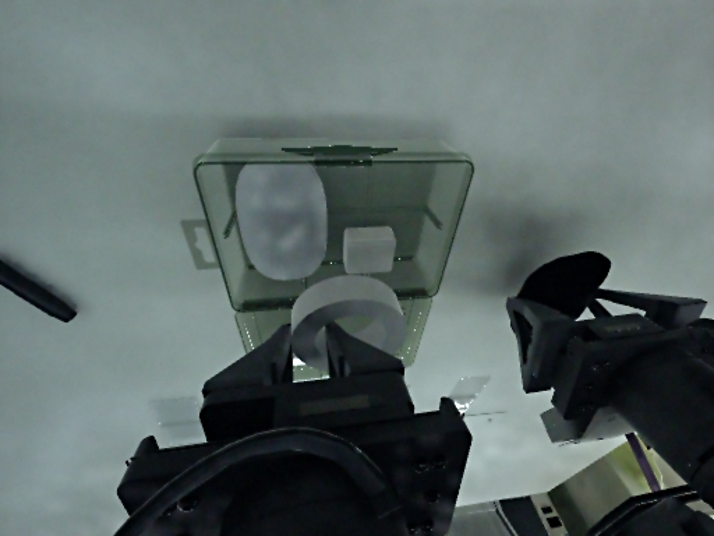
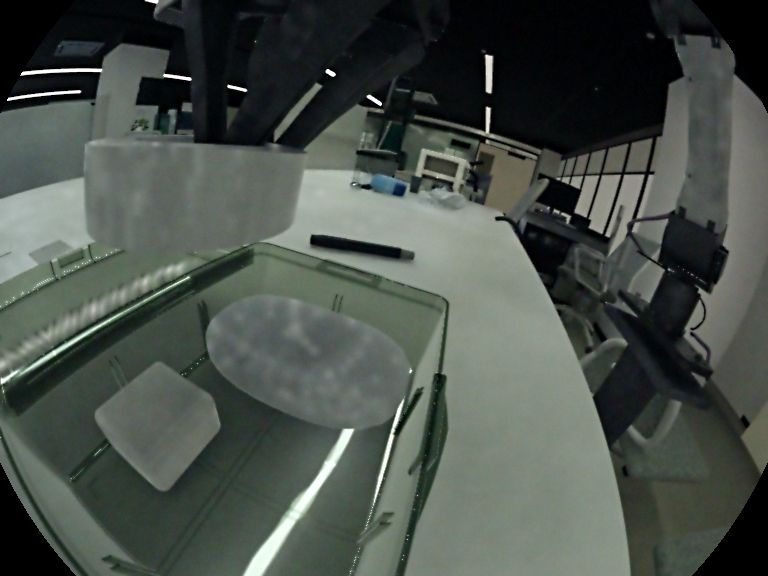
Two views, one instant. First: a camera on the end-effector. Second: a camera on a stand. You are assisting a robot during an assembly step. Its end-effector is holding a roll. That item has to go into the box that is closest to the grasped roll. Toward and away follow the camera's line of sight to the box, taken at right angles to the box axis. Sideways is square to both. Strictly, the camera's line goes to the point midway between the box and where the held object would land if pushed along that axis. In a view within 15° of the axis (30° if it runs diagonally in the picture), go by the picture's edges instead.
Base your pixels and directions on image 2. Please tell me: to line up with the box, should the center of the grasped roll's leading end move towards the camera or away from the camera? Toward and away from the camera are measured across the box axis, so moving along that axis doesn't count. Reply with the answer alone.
towards

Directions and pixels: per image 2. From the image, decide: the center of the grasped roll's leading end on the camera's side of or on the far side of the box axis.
far side

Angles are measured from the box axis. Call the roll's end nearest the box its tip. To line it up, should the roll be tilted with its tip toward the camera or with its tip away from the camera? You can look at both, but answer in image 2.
Tilt it 2° with its tip toward the camera.

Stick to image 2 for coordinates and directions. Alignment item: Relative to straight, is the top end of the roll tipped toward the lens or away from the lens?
The top end is tipped 2° toward the lens.

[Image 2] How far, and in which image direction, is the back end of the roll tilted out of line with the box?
2° to the right

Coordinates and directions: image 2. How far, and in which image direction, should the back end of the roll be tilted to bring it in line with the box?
2° to the left

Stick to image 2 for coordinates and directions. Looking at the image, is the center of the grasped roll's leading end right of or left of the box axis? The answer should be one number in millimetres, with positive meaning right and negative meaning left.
-18.4

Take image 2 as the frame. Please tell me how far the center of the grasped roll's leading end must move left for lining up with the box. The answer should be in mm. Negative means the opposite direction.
-18.4
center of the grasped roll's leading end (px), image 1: (346, 313)
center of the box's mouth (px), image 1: (341, 245)
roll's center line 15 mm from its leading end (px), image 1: (349, 331)
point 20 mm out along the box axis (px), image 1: (345, 263)
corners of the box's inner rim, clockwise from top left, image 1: (192, 164), (475, 162), (435, 296), (234, 312)
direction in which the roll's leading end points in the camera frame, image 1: [-0.16, -0.59, 0.79]
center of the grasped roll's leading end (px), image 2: (194, 209)
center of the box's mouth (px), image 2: (255, 346)
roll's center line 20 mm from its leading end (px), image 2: (201, 142)
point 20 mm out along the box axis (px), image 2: (255, 289)
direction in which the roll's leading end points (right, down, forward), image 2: [-0.27, 0.86, 0.43]
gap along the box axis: 37.6 mm
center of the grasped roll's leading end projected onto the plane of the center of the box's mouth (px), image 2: (199, 316)
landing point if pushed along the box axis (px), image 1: (339, 275)

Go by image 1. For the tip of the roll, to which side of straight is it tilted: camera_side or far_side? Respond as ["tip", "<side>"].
["tip", "far_side"]

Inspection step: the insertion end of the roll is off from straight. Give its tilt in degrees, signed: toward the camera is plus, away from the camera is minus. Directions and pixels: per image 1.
-3°
